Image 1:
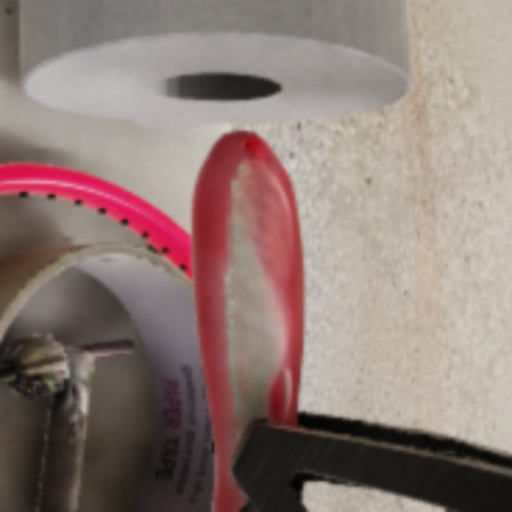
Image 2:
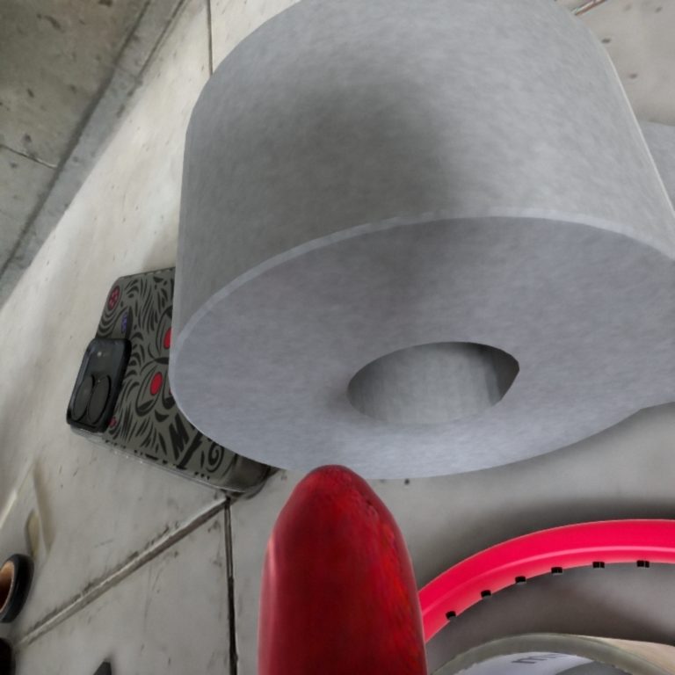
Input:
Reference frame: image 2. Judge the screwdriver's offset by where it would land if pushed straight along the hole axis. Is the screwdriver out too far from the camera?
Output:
No

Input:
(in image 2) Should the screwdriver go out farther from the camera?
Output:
Yes

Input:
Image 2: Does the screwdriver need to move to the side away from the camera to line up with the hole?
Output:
Yes

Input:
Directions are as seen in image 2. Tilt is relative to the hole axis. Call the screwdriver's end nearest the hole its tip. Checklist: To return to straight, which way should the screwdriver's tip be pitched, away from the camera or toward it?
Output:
The tip should be pitched 3° toward the camera.

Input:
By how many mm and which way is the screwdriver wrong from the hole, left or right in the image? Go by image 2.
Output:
16.0 mm left
